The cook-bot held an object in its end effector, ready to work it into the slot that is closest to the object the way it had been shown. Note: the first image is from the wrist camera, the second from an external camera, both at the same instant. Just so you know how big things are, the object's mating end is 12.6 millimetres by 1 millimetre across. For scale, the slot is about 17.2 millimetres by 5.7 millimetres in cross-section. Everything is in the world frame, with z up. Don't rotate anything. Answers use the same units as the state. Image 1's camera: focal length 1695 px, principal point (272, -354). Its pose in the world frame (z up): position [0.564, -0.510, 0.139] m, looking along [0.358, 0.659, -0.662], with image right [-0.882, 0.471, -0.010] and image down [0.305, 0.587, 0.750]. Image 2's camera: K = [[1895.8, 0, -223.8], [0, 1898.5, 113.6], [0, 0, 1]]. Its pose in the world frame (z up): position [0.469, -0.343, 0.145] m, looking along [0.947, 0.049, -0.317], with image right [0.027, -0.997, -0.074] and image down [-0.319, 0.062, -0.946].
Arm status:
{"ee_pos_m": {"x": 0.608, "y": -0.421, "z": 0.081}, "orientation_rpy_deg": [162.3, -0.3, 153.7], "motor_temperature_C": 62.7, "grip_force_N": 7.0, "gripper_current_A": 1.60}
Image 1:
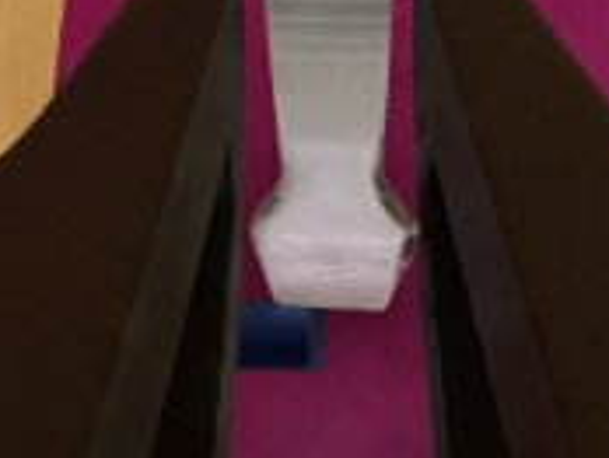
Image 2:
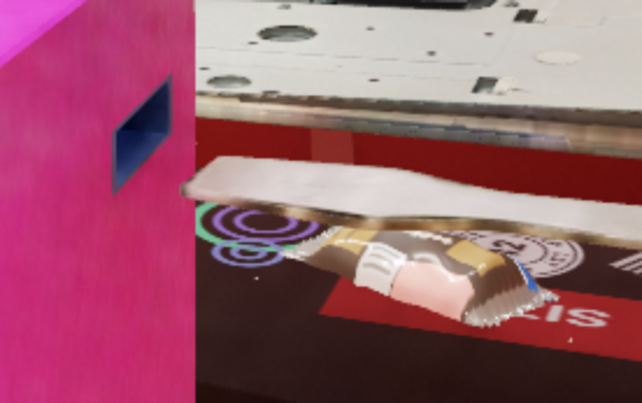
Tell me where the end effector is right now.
{"x": 0.608, "y": -0.421, "z": 0.081}
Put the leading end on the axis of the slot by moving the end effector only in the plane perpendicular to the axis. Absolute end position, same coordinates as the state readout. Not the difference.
{"x": 0.618, "y": -0.426, "z": 0.081}
